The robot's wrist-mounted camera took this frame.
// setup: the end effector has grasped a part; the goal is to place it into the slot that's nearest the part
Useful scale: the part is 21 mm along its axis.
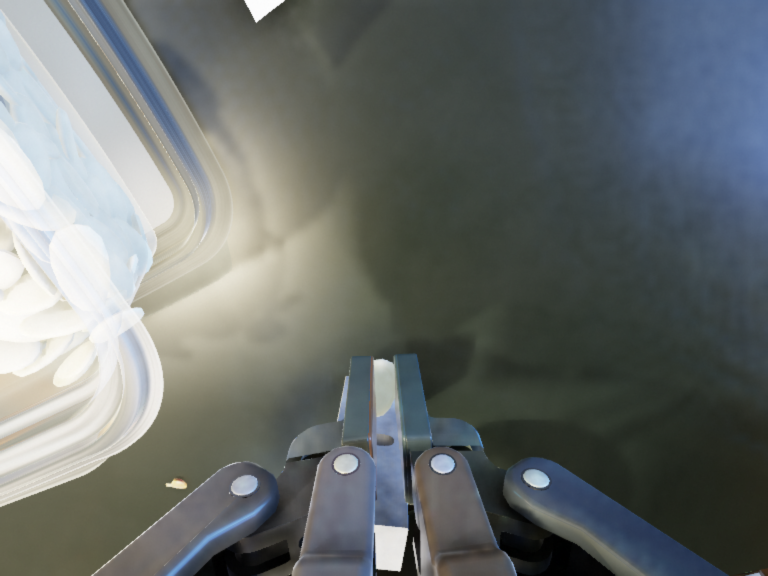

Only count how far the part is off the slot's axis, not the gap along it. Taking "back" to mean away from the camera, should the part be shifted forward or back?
forward
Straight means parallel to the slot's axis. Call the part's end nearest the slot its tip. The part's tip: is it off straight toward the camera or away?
Toward, by 7°.
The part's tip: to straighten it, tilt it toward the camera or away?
Away, by 7°.
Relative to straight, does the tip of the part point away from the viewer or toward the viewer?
toward
